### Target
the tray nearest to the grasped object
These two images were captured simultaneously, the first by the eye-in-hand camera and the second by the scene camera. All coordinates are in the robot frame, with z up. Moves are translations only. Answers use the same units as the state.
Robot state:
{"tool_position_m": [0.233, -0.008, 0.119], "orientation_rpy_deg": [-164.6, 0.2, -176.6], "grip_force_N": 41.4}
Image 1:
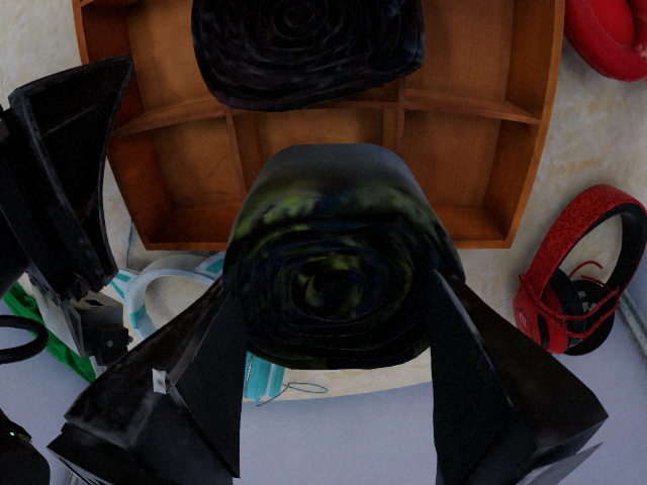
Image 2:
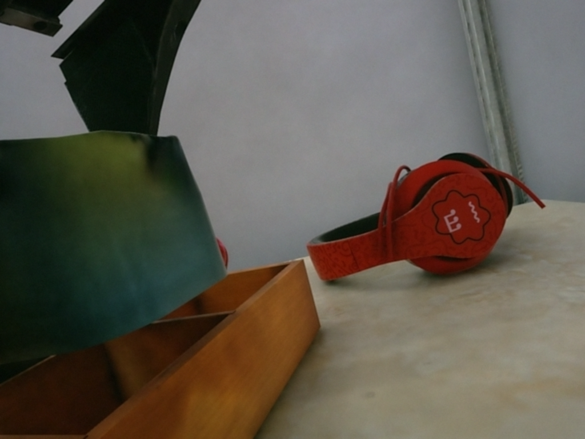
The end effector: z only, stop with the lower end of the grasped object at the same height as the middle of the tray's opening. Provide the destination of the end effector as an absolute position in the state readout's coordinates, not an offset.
[0.233, -0.008, 0.102]

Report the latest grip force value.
41.4 N
